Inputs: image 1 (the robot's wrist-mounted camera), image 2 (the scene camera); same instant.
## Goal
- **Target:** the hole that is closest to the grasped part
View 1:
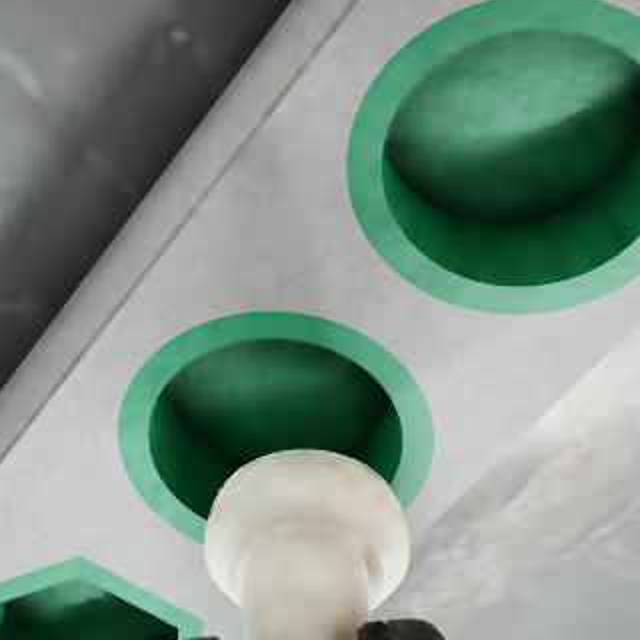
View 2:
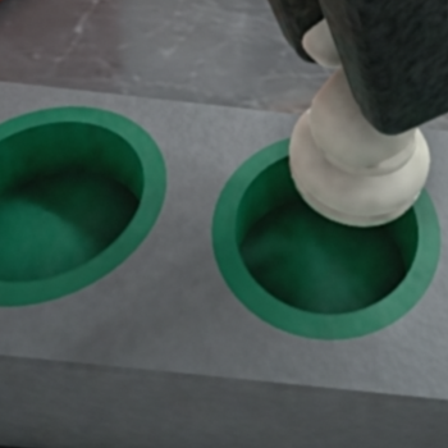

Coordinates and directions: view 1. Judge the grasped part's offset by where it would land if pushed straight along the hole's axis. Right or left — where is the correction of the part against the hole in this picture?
Left

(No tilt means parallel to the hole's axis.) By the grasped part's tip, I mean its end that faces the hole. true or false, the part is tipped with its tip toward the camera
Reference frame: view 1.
true

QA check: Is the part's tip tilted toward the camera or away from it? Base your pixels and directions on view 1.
The tip is tilted 4° toward the camera.

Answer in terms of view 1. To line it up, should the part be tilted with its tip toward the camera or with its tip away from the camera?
Tilt it 4° with its tip away from the camera.

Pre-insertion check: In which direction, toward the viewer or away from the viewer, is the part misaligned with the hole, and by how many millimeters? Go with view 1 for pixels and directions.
Away from the viewer, 5.6 mm

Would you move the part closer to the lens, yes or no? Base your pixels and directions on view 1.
Yes

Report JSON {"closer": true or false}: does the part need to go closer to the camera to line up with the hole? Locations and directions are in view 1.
{"closer": true}
